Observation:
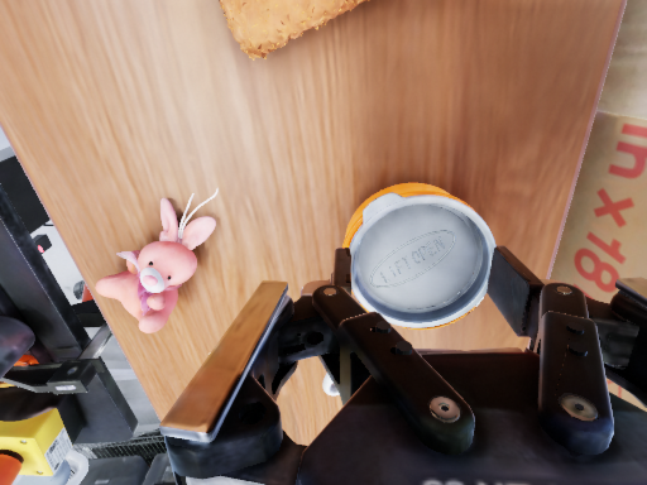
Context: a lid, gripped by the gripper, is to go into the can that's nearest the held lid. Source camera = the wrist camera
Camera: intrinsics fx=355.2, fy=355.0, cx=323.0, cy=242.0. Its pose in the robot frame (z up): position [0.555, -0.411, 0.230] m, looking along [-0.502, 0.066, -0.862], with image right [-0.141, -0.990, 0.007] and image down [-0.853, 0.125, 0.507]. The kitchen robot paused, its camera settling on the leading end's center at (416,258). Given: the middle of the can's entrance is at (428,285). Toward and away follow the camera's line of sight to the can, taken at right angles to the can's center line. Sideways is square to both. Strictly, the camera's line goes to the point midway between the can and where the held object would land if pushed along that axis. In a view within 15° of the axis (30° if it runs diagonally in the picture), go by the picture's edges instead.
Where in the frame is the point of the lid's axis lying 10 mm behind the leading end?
(420,268)
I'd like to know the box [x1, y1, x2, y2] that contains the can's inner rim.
[371, 234, 489, 328]
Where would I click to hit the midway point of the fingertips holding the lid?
(415,258)
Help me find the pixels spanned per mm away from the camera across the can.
1.5
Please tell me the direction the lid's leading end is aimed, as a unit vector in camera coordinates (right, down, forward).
[0.06, -0.39, 0.92]
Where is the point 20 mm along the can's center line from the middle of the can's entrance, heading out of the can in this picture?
(439,310)
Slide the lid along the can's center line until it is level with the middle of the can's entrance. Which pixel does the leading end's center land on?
(412,249)
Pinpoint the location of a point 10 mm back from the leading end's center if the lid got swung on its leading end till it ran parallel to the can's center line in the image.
(421,271)
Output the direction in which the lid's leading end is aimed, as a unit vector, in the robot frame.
[-0.14, -0.05, -0.99]
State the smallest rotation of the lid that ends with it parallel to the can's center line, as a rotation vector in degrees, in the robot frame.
[3, -8, 0]
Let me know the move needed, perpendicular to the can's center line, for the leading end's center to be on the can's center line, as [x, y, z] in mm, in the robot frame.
[-23.7, -8.3, 0.0]
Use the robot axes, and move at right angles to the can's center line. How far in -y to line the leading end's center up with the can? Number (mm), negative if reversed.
8.3
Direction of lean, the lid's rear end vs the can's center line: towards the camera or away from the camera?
towards
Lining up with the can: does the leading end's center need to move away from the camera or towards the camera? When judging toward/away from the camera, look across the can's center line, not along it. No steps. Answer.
away
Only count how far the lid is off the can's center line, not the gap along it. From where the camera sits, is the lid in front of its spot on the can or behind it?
in front
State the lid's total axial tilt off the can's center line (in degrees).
9°
